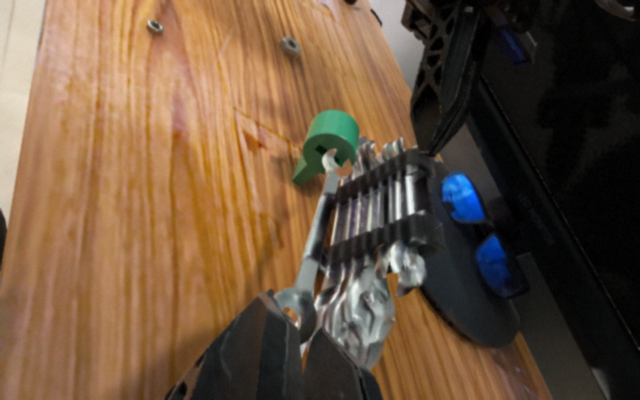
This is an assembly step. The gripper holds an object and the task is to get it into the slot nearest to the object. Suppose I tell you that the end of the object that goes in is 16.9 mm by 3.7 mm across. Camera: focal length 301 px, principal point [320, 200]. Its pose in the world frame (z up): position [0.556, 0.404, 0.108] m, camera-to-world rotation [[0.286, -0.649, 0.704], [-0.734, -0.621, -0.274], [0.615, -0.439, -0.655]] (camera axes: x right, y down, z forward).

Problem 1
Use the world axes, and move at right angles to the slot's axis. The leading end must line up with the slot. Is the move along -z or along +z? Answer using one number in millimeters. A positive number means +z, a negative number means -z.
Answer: -11.1

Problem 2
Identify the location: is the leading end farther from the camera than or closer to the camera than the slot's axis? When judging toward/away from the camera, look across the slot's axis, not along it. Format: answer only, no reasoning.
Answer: closer

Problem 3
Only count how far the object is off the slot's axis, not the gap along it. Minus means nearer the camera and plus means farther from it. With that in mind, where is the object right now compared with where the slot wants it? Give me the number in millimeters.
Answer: -9.2 mm

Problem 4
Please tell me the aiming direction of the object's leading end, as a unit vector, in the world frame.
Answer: [0.99, 0.10, 0.03]

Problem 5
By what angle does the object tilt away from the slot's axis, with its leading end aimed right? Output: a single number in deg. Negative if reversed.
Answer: 3

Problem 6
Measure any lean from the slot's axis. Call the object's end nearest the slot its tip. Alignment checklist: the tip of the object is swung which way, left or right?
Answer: right

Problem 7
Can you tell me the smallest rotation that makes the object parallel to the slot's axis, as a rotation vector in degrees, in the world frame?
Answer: [0, 2, 3]
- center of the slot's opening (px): [328, 155]
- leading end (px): [340, 155]
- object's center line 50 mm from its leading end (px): [319, 226]
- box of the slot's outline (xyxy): [314, 144, 343, 166]
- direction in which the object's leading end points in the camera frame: [0.23, -0.72, 0.65]
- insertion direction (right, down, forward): [0.17, -0.74, 0.65]
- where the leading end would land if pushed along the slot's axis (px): [342, 145]
